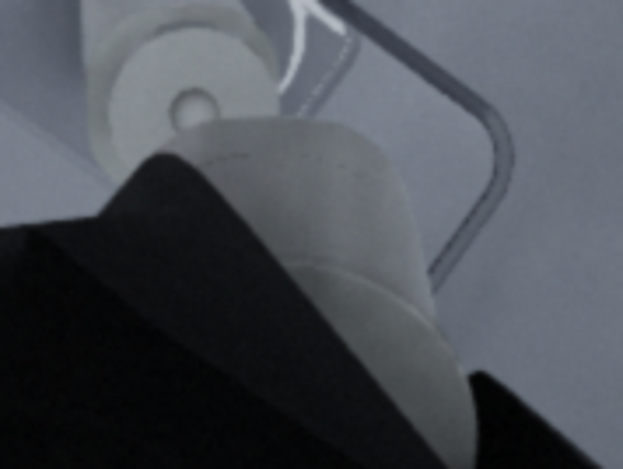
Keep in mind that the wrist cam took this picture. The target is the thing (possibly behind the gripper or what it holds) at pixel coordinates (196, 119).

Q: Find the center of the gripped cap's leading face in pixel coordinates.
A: (267, 247)
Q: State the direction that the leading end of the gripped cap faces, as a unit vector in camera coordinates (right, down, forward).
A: [-0.06, -0.25, 0.97]
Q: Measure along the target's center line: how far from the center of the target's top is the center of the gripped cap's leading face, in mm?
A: Can't tell exactly from nearly end-on: probably 46 to 66 mm. A look from the side would settle it.
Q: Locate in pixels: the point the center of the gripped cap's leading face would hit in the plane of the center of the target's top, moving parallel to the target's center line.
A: (197, 104)
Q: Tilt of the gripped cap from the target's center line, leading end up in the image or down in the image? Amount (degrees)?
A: Up, 13 deg
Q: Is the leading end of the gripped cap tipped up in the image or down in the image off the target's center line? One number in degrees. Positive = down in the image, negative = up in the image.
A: -13
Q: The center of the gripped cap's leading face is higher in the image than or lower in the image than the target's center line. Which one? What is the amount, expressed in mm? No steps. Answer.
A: Higher, 1.6 mm
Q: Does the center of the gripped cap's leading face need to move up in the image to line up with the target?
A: No
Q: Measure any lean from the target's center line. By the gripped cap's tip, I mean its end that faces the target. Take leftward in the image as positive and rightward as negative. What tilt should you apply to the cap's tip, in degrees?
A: 7°
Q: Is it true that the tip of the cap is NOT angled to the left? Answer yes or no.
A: yes
